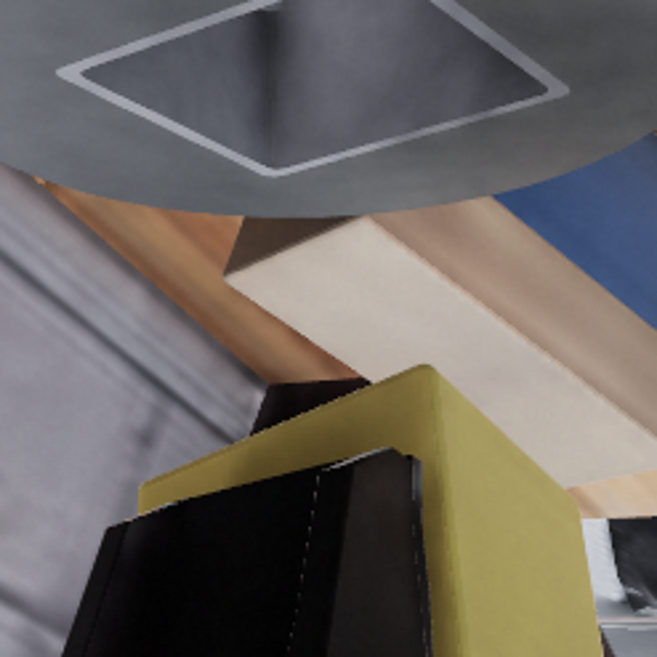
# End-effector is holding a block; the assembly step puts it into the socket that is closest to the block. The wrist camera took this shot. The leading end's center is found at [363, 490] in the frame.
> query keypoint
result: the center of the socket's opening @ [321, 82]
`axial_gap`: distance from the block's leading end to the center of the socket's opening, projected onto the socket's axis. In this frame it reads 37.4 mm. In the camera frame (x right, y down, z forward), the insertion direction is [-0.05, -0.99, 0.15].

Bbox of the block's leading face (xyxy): [132, 353, 582, 599]
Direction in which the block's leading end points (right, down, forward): [-0.08, -0.86, 0.51]
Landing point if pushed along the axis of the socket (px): [344, 85]

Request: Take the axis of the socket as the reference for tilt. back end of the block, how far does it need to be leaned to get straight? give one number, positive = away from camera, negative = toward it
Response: +22°

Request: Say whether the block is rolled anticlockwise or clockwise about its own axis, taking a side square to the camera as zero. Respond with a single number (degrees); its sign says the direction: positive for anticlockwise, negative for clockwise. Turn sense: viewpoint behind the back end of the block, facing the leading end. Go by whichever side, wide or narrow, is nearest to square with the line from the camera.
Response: 30

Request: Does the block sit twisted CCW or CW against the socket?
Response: It sits twisted 2° CW.

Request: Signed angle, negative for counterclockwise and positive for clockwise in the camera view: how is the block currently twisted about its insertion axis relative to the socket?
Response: 2°

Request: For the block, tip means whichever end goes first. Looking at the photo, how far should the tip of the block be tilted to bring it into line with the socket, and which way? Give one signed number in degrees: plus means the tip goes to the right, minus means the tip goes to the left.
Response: 2°

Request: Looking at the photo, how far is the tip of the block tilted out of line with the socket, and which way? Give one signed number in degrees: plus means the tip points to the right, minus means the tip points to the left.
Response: -2°
